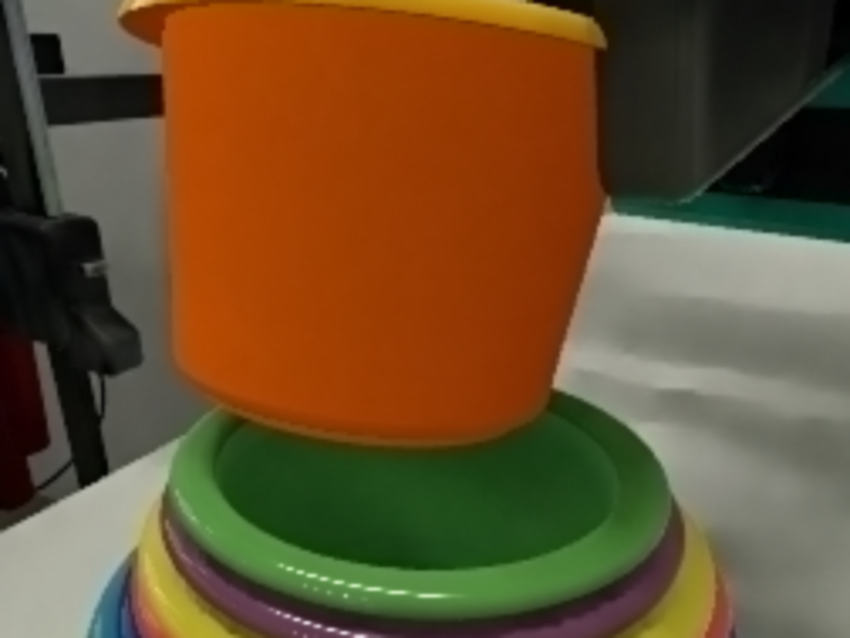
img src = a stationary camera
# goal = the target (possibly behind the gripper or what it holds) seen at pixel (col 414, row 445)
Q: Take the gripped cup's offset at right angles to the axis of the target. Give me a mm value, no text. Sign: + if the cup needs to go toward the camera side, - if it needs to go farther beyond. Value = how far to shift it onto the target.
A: 4.7
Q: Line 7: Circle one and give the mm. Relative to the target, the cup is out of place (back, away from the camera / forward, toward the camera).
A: Back, away from the camera, 4.7 mm
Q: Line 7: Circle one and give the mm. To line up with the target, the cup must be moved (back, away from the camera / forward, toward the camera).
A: Forward, toward the camera, 4.7 mm
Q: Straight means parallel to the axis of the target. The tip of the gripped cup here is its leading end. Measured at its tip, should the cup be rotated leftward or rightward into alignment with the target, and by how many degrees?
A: Rightward, 6°
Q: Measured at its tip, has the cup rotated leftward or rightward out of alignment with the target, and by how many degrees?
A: Leftward, 6°
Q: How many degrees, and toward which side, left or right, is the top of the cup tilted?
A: 6 degrees, right
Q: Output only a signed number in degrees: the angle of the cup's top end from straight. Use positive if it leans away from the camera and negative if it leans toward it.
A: 7
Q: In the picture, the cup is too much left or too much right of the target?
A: Too much left
